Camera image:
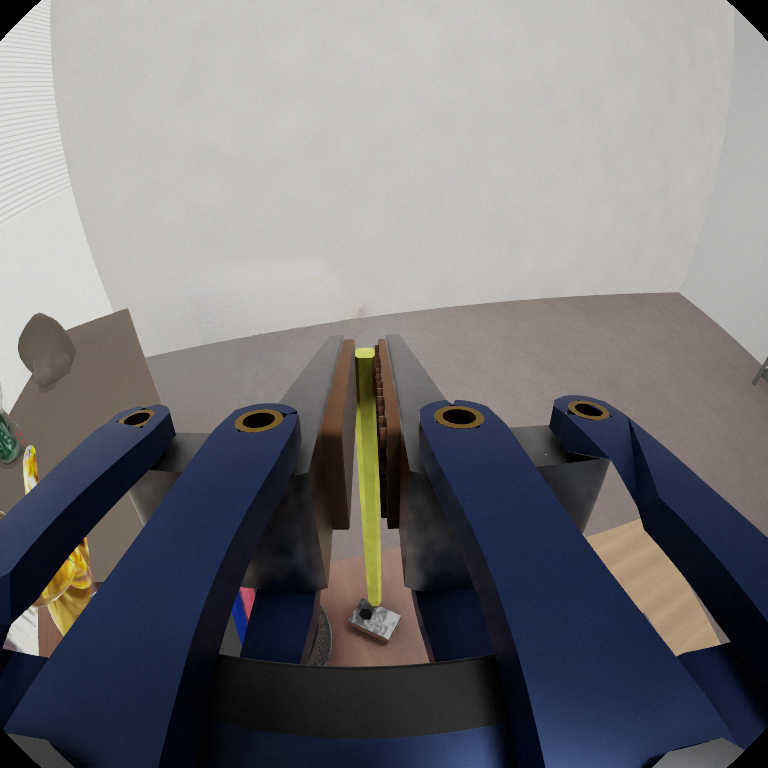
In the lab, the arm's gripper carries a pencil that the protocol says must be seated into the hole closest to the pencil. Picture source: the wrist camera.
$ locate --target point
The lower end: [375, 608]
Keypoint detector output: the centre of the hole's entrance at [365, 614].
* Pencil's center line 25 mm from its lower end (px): [374, 591]
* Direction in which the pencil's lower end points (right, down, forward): [0.00, 0.86, 0.51]
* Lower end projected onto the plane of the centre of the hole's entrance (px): [375, 610]
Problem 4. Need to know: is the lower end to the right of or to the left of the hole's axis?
Right
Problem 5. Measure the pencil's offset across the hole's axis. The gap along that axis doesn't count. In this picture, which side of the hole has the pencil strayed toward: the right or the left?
It has strayed toward the right.
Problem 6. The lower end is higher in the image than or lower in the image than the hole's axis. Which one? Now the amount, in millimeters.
Higher, 2.8 mm
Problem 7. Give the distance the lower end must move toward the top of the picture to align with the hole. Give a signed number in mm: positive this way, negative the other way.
-2.8
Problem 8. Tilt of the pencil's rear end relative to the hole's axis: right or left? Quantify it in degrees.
0°
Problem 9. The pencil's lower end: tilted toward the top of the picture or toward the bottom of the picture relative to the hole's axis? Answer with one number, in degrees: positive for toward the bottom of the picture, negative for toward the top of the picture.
+12
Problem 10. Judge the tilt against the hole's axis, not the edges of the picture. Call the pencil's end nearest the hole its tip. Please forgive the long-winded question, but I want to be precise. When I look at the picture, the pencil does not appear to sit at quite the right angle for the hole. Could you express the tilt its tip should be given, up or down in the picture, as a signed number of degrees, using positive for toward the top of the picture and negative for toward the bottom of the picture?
+12°
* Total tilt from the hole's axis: 12°
